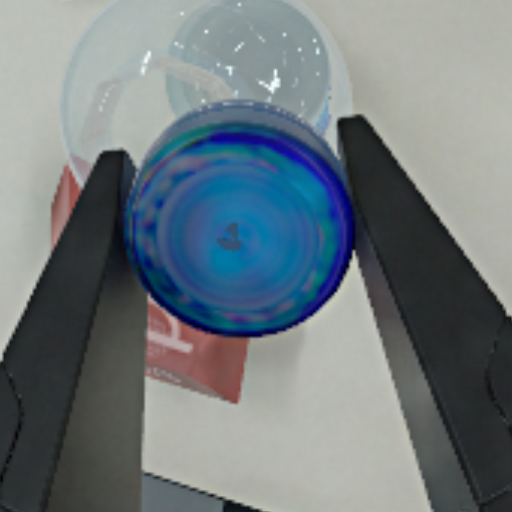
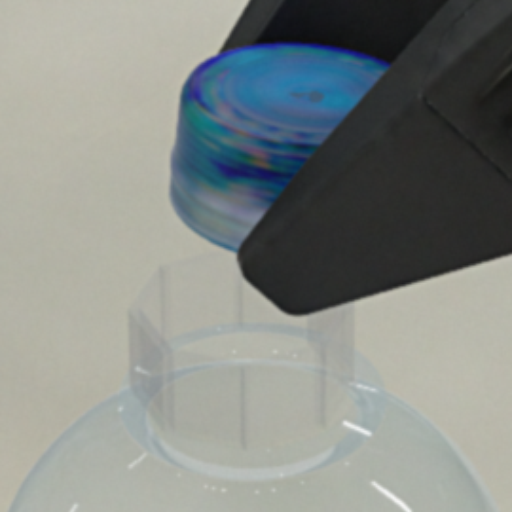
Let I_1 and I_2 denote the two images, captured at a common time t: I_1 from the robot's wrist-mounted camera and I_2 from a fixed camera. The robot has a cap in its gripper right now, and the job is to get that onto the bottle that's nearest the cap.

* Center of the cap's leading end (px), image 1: [240, 197]
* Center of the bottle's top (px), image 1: [156, 142]
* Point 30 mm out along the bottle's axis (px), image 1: [99, 186]
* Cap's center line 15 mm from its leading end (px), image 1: [236, 237]
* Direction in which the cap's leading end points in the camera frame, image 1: [0.12, -0.25, 0.96]
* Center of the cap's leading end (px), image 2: [297, 206]
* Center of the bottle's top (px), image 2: [241, 305]
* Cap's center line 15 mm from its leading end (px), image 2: [309, 97]
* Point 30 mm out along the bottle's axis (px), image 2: [239, 94]
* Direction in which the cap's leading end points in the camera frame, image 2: [-0.07, 0.86, 0.50]
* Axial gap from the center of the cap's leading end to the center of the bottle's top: 5.0 mm
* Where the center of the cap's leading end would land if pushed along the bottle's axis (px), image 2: [297, 239]
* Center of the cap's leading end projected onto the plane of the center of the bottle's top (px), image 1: [243, 189]
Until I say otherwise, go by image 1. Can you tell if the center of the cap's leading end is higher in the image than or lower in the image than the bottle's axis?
Lower
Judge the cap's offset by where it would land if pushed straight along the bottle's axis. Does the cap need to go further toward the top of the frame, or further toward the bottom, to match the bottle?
Further toward the top
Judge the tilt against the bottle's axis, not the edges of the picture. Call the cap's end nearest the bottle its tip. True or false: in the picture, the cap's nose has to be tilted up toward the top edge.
False
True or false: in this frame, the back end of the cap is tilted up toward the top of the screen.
False
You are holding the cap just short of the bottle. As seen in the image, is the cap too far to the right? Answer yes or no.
Yes
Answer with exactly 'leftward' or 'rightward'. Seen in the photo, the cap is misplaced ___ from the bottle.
rightward
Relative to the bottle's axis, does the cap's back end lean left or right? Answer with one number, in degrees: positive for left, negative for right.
-5
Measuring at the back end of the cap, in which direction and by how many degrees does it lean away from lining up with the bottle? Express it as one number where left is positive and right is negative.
-5°
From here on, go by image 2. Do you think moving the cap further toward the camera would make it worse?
No
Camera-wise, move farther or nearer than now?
Nearer
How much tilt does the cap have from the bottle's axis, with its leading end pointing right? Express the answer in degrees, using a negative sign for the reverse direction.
-5
